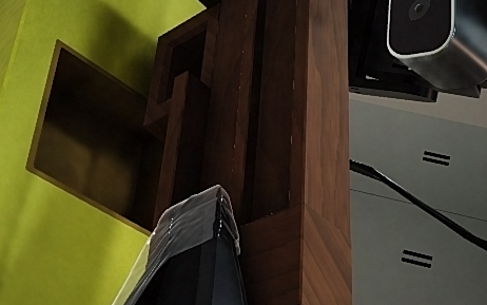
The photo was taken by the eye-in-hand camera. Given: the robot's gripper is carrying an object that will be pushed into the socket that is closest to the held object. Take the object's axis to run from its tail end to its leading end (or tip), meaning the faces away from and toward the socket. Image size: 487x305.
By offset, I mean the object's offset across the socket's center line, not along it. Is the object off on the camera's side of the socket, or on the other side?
the other side
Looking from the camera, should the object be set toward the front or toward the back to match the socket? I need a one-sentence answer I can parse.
It should be set toward the front.
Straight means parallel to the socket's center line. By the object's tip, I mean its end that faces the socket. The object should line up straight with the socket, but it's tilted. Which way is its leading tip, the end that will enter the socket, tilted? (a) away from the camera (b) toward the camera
b
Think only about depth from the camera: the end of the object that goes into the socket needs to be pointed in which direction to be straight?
Away from the camera
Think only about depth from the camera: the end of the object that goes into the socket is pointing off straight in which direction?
Toward the camera
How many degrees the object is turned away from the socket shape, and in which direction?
3° clockwise
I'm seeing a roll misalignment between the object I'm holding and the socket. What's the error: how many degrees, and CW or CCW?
3° CW
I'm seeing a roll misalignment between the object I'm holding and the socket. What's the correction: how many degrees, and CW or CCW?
3° CCW
